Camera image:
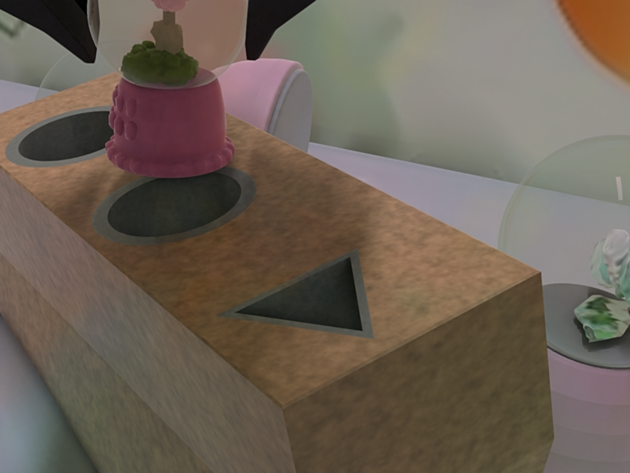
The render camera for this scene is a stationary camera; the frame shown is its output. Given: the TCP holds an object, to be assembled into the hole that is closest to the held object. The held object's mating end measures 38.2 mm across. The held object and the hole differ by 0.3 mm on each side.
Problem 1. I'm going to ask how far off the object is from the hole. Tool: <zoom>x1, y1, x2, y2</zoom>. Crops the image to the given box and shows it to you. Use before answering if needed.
<zoom>0, 0, 380, 380</zoom>
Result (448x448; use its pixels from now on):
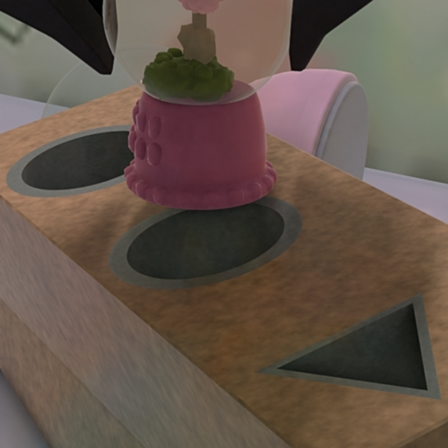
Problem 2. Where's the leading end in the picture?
x=200, y=184
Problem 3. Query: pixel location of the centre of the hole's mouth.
x=205, y=238
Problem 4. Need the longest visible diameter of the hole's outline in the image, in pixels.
161
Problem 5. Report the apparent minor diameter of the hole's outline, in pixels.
69
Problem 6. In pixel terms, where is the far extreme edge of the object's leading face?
x=193, y=160
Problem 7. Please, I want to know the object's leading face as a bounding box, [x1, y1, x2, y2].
[125, 160, 275, 211]
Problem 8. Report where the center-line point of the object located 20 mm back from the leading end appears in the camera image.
x=200, y=107
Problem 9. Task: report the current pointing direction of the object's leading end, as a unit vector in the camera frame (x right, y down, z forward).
[-0.04, 0.91, 0.41]
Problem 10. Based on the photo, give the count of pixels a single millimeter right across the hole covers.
4.2
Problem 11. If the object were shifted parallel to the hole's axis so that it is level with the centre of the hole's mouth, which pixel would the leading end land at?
x=207, y=210
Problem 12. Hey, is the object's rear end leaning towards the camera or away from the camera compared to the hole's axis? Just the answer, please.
away
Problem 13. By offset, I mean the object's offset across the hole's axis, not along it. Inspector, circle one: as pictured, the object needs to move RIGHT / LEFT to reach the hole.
Left
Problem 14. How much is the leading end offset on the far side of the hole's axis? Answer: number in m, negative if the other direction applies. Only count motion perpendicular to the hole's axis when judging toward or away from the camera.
0.0163
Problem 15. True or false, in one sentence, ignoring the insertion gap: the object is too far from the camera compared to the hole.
True, it is too far from the camera.
